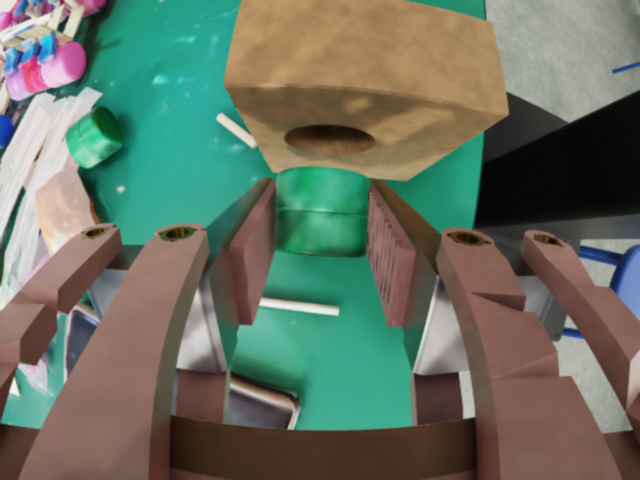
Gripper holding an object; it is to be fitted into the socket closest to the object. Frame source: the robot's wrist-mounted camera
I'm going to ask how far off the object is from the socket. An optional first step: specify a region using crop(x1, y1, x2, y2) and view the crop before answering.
crop(250, 80, 490, 320)
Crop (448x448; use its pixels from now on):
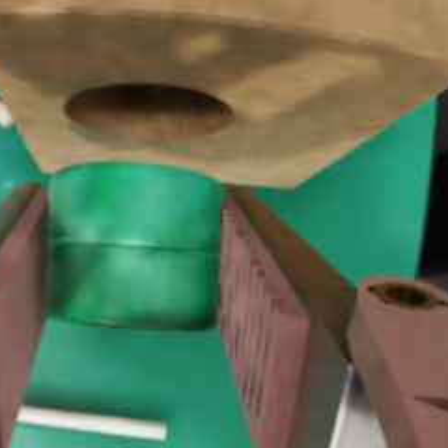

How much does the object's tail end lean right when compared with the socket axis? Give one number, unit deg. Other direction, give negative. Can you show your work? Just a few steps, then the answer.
Leading end at [137, 179]
20 mm back along its center line: [130, 289]
If it were straight, that would be at [131, 289]
The difference has a component of 1.8 px left
At about 5.59 px/mm, that's 1.8 / 5.59 = 0.3 mm
Its tail end leans asin(0.3 / 20) = 1° that way, so its leading end points right
Final answer: -1

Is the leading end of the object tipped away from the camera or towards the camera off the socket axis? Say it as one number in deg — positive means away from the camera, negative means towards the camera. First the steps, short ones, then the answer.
If it were straight, the object would be seen about 78° from end-on
It's seen about 79° from end-on
Its tail end leans 79 - 78 = 1° away from the camera, so its leading end points towards the camera
Final answer: -1

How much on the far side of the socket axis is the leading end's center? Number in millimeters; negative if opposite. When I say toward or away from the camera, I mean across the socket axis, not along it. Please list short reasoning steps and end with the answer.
Leading end at [137, 179], socket at [149, 114]
Gap along the axis ≈ 14.5 mm
Pushed straight in, it lands at [141, 104]
Its miss has a component of 9.5 px towards the camera
Scale that way ≈ 1.7 px/mm
Offset = 9.5 / 1.7 = 5.6 mm
Final answer: -5.6

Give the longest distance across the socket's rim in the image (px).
172 px

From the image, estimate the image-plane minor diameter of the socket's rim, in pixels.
54 px

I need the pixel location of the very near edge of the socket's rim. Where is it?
[151, 83]

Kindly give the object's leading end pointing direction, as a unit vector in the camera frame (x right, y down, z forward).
[0.07, -1.00, -0.01]
